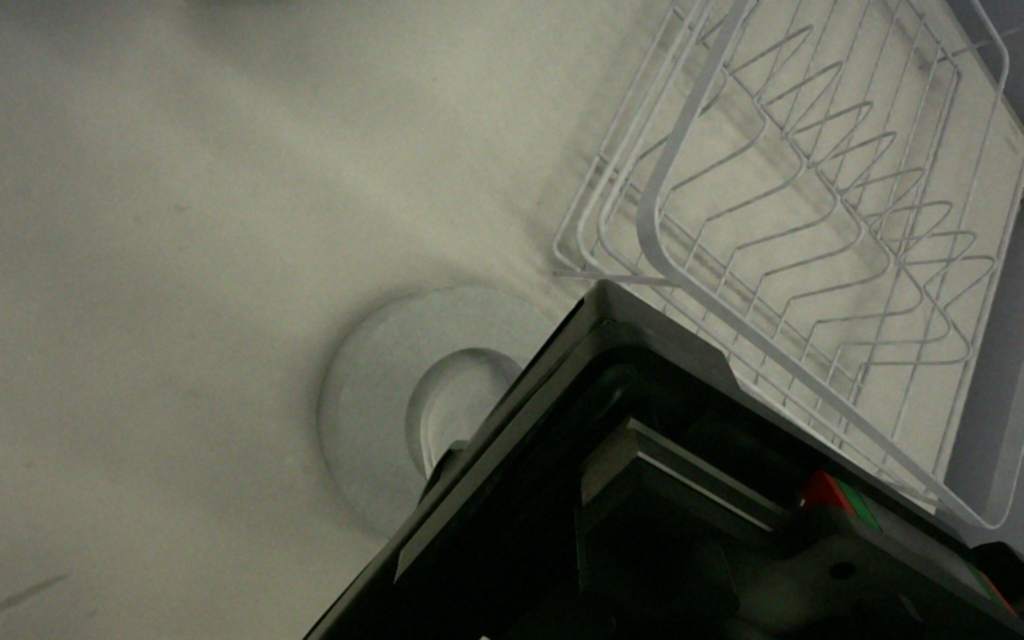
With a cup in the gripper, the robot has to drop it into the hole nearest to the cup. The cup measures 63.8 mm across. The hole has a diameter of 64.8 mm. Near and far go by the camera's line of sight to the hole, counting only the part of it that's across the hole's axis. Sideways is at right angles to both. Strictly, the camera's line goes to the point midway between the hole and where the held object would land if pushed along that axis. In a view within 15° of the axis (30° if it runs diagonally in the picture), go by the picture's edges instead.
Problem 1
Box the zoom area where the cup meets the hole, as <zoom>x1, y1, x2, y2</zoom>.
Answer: <zoom>330, 260, 640, 570</zoom>
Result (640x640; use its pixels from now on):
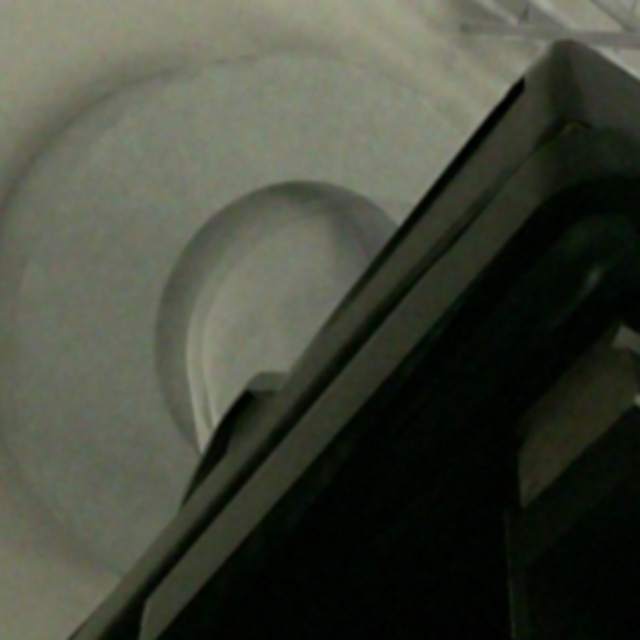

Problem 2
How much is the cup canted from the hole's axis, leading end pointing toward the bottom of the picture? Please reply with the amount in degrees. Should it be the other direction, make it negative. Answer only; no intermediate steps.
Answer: -22

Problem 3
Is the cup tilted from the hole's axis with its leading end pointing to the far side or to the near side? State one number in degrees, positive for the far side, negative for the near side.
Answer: 15
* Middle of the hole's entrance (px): [300, 332]
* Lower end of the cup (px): [352, 350]
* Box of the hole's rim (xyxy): [153, 180, 431, 485]
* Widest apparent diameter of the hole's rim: 309 px
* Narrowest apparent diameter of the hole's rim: 271 px
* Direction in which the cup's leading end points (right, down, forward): [-0.12, -0.25, 0.96]
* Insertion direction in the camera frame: [-0.48, 0.01, 0.88]
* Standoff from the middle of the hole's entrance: 24.5 mm
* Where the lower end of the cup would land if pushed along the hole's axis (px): [298, 332]
